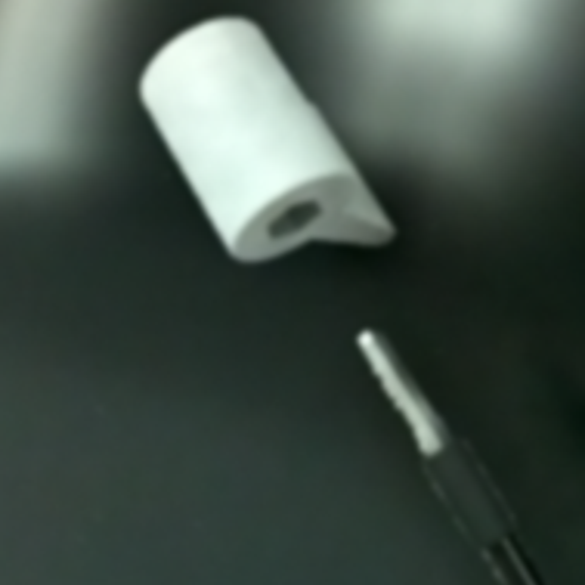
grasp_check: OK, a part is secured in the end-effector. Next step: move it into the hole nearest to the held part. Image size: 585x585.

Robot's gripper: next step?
It's lined up and straight, so guide it straight in.
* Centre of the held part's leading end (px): (367, 334)
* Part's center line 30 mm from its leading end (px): (474, 507)
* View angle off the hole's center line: 66.7 degrees
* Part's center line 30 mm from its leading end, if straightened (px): (473, 507)
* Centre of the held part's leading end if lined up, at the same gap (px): (365, 332)
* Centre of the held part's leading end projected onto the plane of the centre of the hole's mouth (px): (298, 222)
